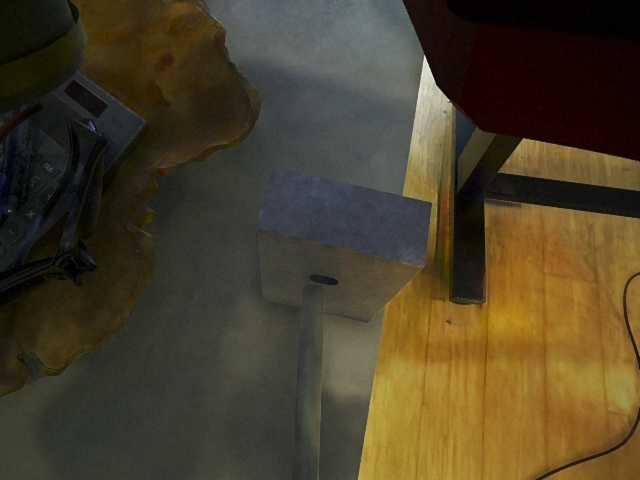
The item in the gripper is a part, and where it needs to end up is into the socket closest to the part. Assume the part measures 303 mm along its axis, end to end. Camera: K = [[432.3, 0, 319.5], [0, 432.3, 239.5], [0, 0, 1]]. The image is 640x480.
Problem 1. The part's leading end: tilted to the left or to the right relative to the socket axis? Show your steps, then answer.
Leading end at [313, 289]
50 mm back along its center line: [308, 397]
If it were straight, that would be at [289, 400]
The difference has a component of 17.7 px to the right
At about 2.44 px/mm, that's 17.7 / 2.44 = 7.3 mm
Its tail end leans asin(7.3 / 50) = 8° that way, so its leading end points to the left
So: left

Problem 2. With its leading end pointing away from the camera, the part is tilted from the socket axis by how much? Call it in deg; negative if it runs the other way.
+15
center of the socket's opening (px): [323, 280]
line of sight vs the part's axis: 59°
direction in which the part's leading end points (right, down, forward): [0.03, -0.80, 0.61]
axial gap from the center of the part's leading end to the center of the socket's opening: 5.3 mm
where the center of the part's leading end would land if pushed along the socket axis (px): [316, 278]
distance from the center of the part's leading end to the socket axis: 3.8 mm
